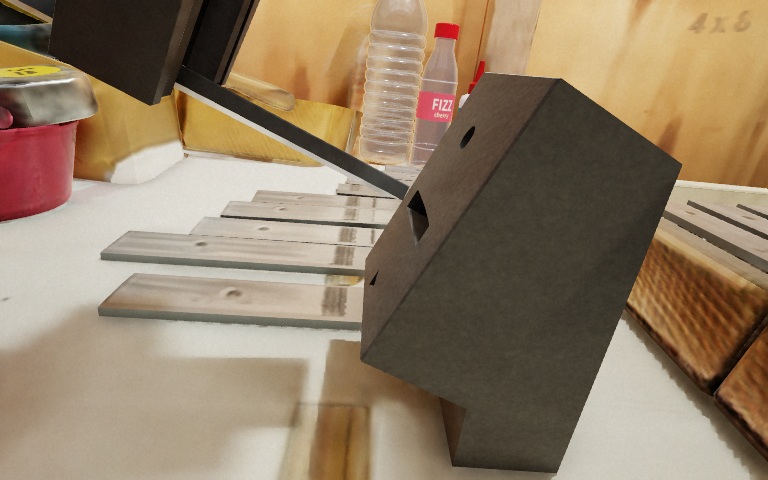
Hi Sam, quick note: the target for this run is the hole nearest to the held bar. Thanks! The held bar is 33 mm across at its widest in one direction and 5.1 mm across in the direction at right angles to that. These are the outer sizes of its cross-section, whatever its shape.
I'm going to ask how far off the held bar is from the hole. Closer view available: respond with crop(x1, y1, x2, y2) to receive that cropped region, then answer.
crop(90, 0, 480, 390)
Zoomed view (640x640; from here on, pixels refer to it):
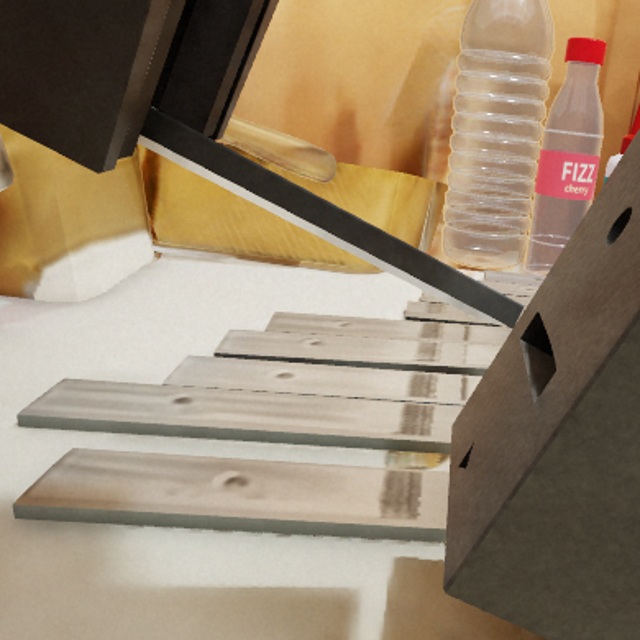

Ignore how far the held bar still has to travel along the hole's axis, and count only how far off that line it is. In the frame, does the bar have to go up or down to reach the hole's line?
It has to go down in the frame.

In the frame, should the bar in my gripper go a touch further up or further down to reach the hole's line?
down

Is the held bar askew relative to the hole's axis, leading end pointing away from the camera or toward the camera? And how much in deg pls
away, 1 degree

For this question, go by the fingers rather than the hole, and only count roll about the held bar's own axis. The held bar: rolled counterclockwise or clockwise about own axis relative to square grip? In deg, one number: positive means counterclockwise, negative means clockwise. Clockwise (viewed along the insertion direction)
18

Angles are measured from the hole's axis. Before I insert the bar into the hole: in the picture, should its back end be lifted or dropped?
Lifted

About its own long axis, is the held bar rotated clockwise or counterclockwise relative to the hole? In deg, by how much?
counterclockwise, 17 degrees

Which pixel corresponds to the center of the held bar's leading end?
x=500, y=312

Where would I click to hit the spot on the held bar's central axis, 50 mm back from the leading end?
x=267, y=191

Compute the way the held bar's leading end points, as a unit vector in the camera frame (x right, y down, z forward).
[0.87, 0.43, 0.23]

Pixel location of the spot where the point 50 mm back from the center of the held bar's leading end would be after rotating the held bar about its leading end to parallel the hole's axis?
x=272, y=183

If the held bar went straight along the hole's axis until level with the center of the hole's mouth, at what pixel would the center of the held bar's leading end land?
x=540, y=335

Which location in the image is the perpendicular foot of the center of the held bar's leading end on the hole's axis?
x=495, y=328
